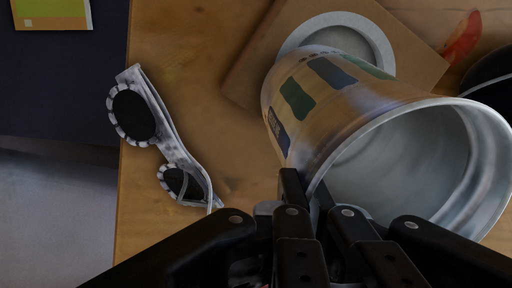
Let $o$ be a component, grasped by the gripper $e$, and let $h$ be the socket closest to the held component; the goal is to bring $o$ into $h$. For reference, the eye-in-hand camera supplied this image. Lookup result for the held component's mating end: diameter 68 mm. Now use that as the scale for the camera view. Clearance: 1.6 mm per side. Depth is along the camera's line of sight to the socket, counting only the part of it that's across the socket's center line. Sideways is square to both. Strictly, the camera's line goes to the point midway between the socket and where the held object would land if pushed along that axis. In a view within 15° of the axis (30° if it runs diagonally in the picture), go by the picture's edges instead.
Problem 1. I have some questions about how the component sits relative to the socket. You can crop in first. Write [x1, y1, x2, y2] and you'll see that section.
[160, 0, 430, 270]
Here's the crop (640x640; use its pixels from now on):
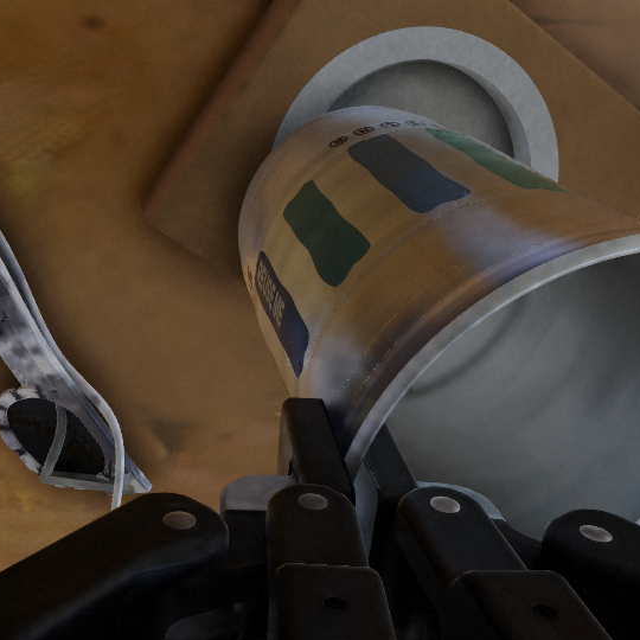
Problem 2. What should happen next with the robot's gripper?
Swing the component's tail end 8.2 degrees up in the image and 7.8 degrees closer to the camera, pivoting on its leading end. Shift the component 16.3 mm up in the image and 15.2 mm farther from the camera. Then push it straight in.
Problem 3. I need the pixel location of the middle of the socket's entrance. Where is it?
[415, 188]
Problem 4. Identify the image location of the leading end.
[351, 220]
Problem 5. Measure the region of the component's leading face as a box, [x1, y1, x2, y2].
[237, 104, 460, 324]
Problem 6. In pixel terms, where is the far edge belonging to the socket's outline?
[511, 242]
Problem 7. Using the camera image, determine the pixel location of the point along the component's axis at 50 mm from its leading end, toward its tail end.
[423, 302]
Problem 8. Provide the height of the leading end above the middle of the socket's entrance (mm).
7.2 mm
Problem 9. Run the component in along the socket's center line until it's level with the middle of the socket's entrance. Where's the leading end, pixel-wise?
[343, 215]
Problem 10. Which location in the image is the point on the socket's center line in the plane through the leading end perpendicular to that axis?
[424, 193]
